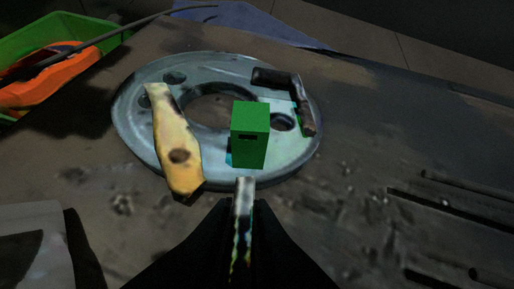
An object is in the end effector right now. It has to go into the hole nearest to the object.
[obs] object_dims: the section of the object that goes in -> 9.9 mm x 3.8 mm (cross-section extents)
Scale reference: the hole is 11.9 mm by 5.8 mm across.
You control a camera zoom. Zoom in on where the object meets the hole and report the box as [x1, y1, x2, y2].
[150, 89, 350, 289]
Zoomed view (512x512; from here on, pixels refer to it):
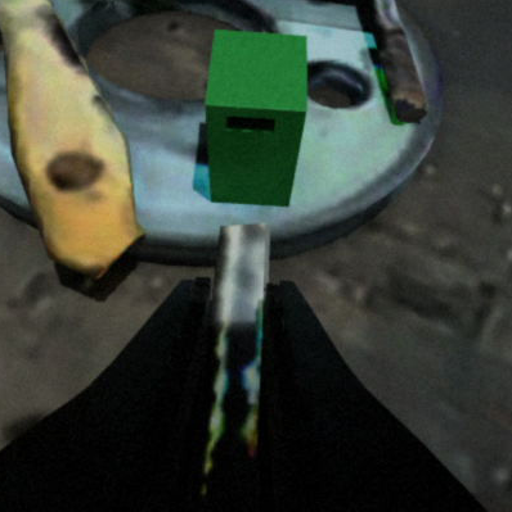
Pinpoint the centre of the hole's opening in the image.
(250, 124)
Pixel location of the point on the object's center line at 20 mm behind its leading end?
(237, 330)
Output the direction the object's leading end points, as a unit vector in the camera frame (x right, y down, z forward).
[0.04, -0.87, 0.49]
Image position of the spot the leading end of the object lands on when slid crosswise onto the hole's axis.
(241, 240)
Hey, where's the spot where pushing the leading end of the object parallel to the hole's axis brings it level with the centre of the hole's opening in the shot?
(253, 108)
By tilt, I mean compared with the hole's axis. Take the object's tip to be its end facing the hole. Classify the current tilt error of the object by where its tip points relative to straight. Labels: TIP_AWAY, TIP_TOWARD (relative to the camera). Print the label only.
TIP_TOWARD
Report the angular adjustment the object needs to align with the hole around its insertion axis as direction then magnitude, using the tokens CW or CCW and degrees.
CW 20
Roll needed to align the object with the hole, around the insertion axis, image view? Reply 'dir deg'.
cw 20
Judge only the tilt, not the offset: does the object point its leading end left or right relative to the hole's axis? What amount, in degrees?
0°
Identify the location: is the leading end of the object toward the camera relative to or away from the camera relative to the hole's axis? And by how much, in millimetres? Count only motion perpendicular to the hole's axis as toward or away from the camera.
Toward, 6.3 mm
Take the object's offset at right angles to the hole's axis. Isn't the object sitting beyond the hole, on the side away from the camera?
No
